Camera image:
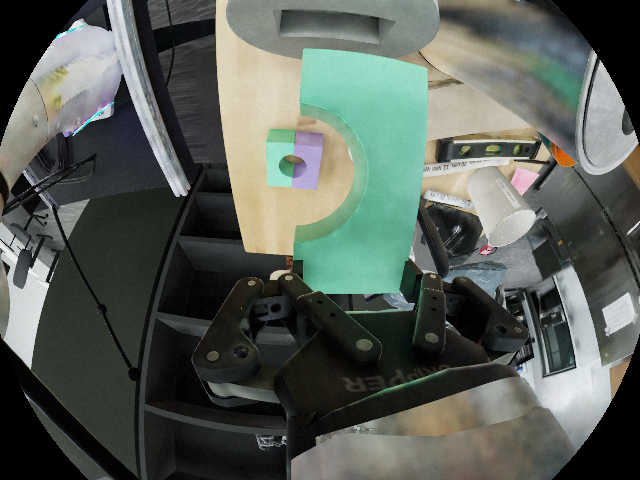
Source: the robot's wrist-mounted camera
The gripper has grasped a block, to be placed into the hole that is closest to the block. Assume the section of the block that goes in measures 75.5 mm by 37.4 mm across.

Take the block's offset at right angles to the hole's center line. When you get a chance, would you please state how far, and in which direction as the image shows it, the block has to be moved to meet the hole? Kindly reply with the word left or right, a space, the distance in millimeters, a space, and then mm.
left 20.2 mm
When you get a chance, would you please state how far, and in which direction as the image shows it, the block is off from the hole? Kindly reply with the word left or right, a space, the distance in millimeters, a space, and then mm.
right 20.2 mm
